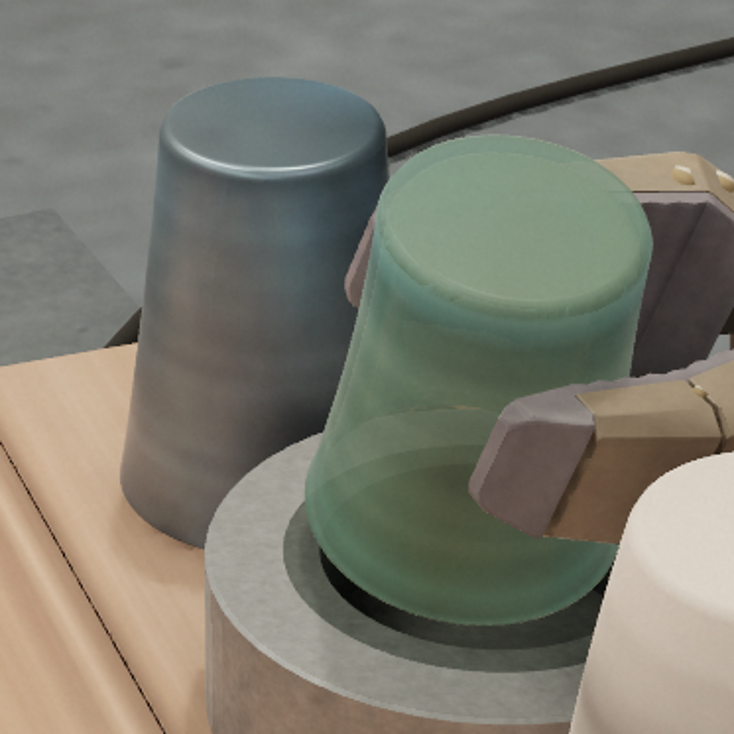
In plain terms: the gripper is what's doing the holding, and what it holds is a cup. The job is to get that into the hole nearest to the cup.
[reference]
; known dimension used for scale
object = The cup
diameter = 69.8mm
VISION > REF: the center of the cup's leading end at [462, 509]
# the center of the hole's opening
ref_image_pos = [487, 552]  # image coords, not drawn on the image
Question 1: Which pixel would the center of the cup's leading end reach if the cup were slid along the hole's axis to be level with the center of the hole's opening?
[460, 545]
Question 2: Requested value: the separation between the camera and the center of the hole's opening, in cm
71.2 cm
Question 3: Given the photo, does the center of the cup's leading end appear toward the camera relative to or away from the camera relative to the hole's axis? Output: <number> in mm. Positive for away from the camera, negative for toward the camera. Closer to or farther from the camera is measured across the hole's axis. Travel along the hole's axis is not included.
2.1
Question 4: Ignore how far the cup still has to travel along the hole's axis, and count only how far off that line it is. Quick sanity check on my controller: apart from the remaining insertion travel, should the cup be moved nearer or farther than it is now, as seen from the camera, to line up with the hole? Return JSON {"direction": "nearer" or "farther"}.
{"direction": "nearer"}
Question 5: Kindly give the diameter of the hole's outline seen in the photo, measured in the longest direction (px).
337
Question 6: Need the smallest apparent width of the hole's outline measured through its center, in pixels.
185
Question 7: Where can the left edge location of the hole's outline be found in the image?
[319, 543]
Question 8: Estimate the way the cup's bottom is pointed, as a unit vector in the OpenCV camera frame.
[-0.06, 0.74, 0.67]
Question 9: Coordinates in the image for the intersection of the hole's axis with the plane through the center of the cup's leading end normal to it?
[489, 516]
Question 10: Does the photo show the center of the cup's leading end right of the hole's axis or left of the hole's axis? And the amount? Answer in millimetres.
6.0 mm left
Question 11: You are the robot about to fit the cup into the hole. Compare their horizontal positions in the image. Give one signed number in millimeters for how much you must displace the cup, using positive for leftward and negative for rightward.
-6.0 mm
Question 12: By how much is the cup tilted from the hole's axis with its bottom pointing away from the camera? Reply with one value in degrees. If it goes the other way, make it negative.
12.3
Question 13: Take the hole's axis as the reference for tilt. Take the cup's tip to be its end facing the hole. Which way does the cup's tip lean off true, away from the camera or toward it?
Away
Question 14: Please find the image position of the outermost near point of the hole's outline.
[483, 649]
